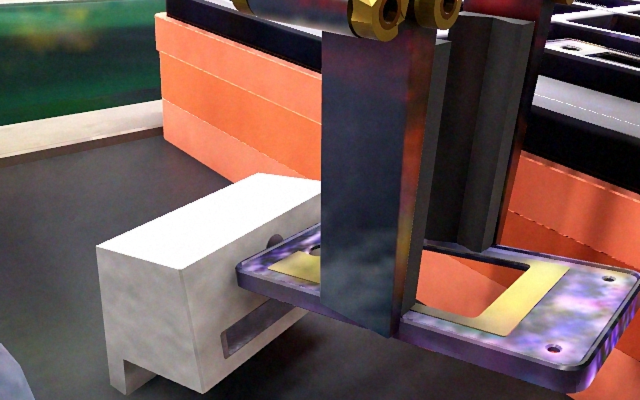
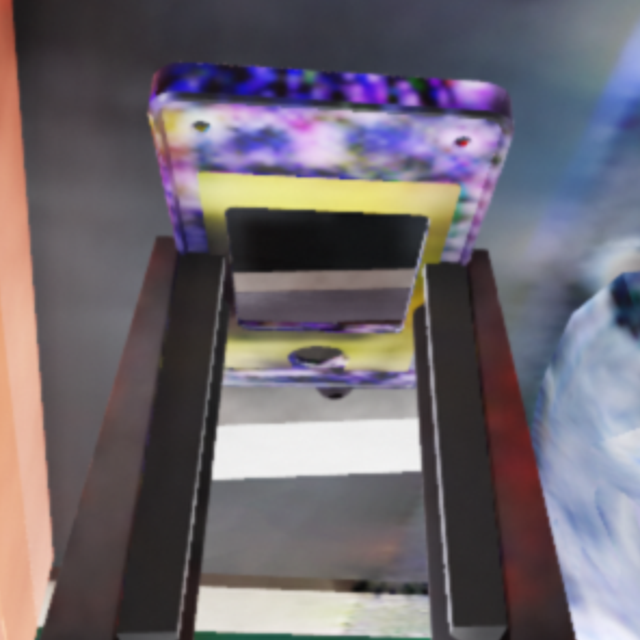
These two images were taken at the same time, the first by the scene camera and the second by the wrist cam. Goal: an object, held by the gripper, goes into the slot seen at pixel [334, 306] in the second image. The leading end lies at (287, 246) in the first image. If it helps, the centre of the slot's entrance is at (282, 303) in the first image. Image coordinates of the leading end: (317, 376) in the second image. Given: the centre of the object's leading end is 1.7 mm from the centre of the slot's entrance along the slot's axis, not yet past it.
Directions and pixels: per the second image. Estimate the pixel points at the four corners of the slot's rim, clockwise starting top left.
(226, 293), (440, 288), (442, 318), (224, 324)

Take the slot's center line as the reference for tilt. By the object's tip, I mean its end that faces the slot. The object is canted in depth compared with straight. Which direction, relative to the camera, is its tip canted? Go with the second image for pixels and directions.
Away from the camera

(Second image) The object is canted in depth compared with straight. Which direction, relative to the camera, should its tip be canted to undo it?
Toward the camera

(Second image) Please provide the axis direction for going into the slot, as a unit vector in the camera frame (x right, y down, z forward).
[-0.06, 0.52, 0.85]

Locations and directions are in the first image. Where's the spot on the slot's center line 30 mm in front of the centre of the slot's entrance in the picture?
(356, 324)

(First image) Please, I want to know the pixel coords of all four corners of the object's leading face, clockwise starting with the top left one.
(231, 265), (332, 214), (333, 231), (234, 284)

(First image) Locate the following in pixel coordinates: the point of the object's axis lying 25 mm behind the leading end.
(346, 261)

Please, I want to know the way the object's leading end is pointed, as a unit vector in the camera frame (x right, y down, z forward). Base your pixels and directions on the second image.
[-0.14, 0.50, 0.85]

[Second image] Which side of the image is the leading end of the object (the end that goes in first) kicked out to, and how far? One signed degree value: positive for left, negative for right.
4°

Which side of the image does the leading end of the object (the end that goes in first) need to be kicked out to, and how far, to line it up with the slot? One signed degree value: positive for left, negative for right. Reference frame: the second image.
-4°

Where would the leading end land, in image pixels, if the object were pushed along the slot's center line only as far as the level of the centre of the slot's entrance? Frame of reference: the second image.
(317, 379)

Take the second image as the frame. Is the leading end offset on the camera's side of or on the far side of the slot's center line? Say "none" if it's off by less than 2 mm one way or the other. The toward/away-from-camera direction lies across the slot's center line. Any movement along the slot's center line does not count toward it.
Camera's side

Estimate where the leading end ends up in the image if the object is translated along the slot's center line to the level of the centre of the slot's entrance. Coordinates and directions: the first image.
(283, 245)

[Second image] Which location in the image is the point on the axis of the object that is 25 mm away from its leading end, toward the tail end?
(320, 330)

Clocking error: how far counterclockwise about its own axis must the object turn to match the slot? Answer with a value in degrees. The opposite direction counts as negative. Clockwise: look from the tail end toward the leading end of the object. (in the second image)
1

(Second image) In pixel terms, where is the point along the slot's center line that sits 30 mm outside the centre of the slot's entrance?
(330, 242)

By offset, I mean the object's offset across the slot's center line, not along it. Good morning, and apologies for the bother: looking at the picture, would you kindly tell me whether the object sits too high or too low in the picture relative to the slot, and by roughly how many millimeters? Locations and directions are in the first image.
Too high, by 19 mm

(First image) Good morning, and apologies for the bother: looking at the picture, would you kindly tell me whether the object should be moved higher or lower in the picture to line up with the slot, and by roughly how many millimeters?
Lower, by 19 mm
